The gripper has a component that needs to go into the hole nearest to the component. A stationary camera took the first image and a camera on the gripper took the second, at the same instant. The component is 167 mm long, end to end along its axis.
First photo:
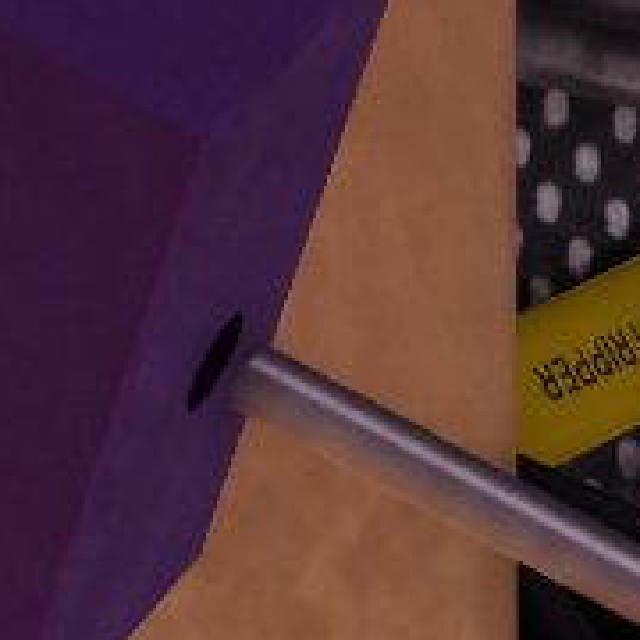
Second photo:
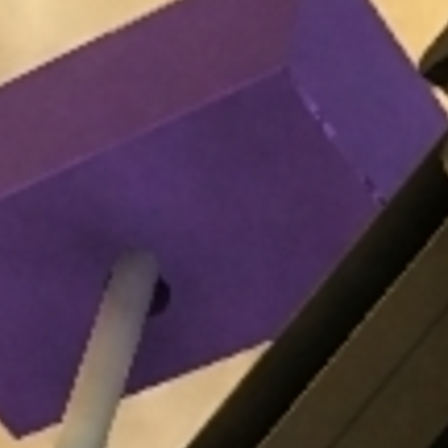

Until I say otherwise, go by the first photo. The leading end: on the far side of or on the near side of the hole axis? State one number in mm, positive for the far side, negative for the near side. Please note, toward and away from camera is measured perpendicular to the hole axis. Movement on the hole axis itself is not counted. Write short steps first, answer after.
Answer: The first photo: leading end at (237, 369), hole at (215, 361)
The second photo: leading end at (139, 261), hole at (137, 291)
Let g be the gap along the axis, d the offset away from the first photo's camera, and s the offset downward in the first photo
s ≈ -0.2 mm
In the first photo it looks 1.6 mm out along the axis: 0.98 g + 0.2 d = 1.6
In the second photo it looks -3.2 mm out along the axis: 0.65 g + 0.75 d + 0.11 s = -3.2
Solving: g = 3.0 mm, d = -6.9 mm
So: -6.9
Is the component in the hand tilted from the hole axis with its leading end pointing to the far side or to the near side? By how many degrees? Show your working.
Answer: Leading end at (237, 369)
20 mm back along its center line: (504, 510)
If it were straight, that would be at (504, 513)
The difference has a component of 1.3 px to the near side
At about 2.64 px/mm, that's 1.3 / 2.64 = 0.5 mm
Its back end leans asin(0.5 / 20) = 1° that way, so its leading end points to the far side
So: far side, 1°
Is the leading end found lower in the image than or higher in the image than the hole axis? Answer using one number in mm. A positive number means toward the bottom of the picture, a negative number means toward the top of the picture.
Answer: -0.2
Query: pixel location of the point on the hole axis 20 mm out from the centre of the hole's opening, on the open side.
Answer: (478, 503)
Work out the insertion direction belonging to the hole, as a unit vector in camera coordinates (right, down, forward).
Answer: [-0.86, -0.46, 0.22]
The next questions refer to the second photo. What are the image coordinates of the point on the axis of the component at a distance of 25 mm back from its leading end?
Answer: (91, 413)
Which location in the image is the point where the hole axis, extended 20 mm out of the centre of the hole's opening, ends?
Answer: (98, 413)
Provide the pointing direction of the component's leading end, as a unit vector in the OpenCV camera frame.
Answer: [0.18, -0.60, 0.78]
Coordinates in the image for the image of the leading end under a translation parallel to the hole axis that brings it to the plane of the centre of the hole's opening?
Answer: (145, 244)
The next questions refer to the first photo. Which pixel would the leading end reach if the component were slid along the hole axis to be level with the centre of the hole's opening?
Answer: (198, 348)
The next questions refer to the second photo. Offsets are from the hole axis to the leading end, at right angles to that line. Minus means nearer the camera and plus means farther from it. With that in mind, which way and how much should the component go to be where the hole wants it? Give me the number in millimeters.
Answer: +6.8 mm
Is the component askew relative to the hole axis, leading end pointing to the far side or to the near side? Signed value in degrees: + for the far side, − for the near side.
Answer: +1
